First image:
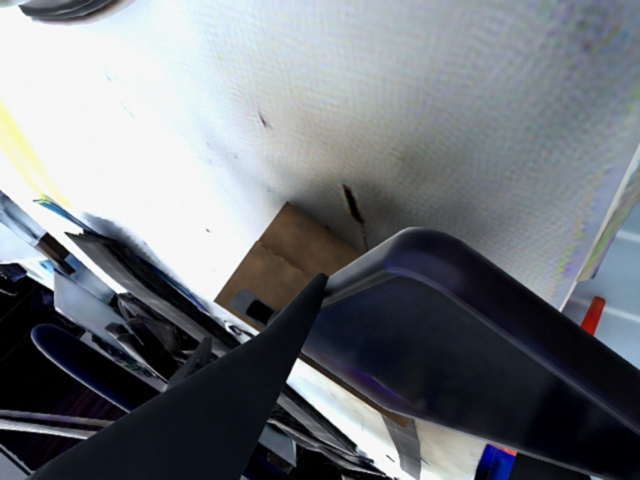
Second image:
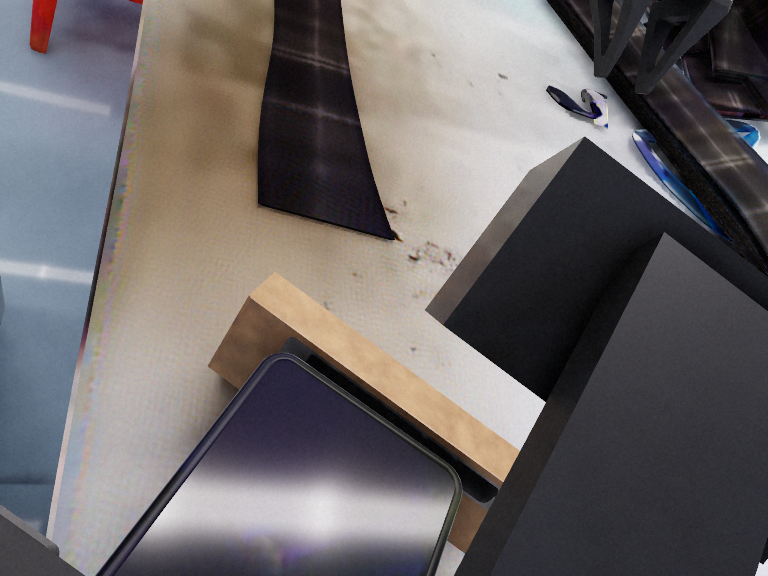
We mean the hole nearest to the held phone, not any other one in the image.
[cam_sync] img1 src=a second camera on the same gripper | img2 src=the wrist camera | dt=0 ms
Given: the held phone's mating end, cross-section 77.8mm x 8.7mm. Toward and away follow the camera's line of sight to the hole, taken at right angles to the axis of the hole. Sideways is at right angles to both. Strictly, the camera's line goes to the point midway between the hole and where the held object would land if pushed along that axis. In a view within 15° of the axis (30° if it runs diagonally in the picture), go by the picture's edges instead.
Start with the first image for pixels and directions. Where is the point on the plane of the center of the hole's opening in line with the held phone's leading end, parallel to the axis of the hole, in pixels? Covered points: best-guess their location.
(329, 360)

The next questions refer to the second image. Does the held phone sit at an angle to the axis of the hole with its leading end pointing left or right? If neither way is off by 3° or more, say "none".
none

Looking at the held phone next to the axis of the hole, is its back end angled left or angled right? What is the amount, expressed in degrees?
left, 1°

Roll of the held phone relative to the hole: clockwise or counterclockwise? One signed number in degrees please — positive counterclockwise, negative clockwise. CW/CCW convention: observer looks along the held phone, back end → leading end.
-1

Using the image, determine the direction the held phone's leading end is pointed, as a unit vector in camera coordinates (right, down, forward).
[0.37, -0.58, 0.73]

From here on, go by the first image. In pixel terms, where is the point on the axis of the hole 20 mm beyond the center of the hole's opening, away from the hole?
(318, 356)

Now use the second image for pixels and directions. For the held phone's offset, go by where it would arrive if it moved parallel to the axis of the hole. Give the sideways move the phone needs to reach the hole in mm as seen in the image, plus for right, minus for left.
+10.8 mm

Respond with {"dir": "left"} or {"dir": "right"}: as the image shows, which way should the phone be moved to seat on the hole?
{"dir": "right"}

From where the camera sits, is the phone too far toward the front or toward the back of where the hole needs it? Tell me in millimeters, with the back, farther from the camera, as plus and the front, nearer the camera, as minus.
-2.7 mm

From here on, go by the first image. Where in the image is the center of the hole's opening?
(312, 347)

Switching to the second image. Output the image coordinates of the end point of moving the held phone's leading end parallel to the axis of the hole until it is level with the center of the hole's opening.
(372, 409)

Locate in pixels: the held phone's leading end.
(369, 414)

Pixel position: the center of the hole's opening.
(398, 429)

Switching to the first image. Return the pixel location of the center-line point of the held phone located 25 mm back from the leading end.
(345, 362)

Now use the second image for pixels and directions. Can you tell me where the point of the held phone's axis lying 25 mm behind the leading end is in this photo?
(337, 474)

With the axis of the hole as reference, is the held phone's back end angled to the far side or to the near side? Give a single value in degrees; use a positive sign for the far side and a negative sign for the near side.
13

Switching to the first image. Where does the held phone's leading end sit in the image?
(330, 361)

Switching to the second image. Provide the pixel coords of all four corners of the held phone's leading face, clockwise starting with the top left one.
(288, 347), (460, 469), (447, 478), (279, 360)
